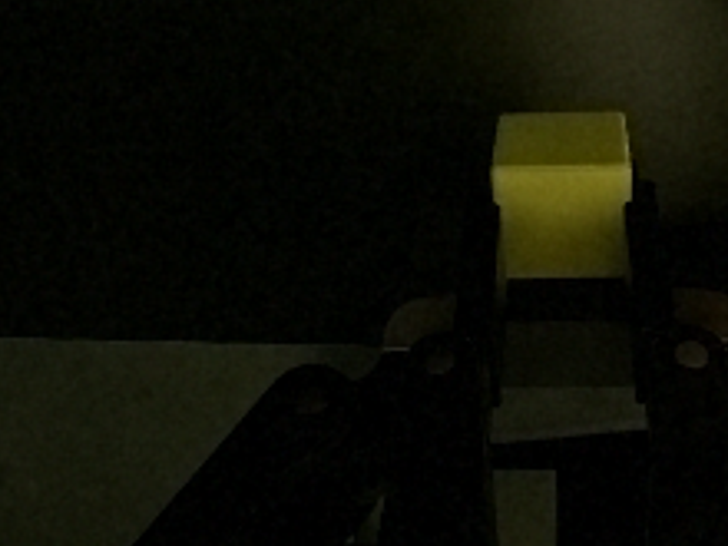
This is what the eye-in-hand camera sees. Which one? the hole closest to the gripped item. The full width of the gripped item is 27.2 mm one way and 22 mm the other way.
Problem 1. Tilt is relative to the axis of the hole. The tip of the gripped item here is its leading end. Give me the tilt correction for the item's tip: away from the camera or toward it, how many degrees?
Away from the camera, 5.7°

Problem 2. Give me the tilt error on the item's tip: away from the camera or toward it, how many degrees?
Toward the camera, 5.7°

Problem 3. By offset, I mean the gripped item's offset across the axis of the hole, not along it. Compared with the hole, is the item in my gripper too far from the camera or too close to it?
It's too close to the camera.

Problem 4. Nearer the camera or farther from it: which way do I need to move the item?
Farther from it.

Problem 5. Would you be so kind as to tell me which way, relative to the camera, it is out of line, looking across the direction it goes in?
Toward the camera

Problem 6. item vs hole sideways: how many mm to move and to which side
2.4 mm, left

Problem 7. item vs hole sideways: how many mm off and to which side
2.4 mm, right

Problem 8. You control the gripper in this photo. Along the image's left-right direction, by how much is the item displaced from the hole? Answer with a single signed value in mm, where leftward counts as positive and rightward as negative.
-2.4 mm
